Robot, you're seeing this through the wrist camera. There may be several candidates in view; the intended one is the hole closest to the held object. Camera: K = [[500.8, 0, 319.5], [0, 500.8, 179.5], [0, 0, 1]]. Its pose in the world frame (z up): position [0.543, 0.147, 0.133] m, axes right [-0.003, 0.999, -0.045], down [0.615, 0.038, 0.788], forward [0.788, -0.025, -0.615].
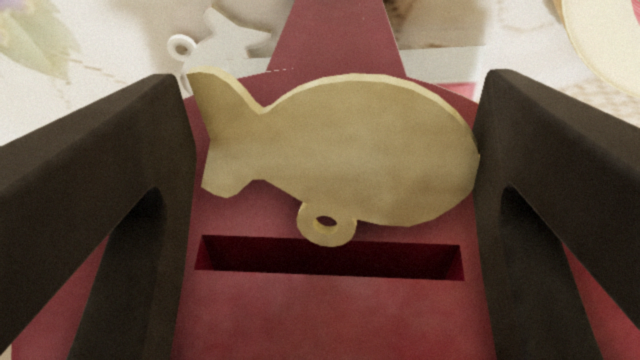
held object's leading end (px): [325, 242]
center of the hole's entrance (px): [329, 257]
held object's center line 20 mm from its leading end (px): [328, 140]
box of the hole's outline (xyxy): [193, 234, 464, 281]
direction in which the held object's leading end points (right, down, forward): [-0.01, 0.78, 0.62]
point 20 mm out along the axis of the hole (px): [331, 186]
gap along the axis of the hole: 5 mm
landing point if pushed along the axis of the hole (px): [325, 258]
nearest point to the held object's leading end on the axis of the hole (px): [329, 240]

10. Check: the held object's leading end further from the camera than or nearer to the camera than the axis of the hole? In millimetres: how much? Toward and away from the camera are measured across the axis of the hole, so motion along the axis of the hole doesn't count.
0 mm

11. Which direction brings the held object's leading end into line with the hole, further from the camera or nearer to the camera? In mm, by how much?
0 mm

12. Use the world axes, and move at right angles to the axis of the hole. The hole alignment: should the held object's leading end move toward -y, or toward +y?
+y

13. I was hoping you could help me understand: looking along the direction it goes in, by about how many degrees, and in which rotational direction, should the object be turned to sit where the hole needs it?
9° counterclockwise

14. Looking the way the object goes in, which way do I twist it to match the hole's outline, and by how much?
Counterclockwise, 9°

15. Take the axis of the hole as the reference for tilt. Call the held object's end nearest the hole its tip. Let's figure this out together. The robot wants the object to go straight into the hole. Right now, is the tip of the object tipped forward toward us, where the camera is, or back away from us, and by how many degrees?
Forward toward us, 14 degrees.

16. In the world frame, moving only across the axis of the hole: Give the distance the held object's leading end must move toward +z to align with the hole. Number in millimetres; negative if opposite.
0

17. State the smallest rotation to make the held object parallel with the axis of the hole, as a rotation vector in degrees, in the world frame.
[0, 14, 0]

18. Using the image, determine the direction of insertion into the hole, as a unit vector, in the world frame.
[1.00, 0.00, 0.00]

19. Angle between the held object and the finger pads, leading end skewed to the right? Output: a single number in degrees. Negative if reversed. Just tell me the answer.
-2

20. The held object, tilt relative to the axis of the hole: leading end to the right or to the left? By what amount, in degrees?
0°

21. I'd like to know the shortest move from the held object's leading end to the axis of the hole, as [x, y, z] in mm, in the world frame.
[0.0, 0.6, -0.3]

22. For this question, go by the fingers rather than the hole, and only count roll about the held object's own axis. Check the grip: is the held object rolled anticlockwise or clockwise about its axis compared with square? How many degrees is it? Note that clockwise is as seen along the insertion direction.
clockwise, 10°
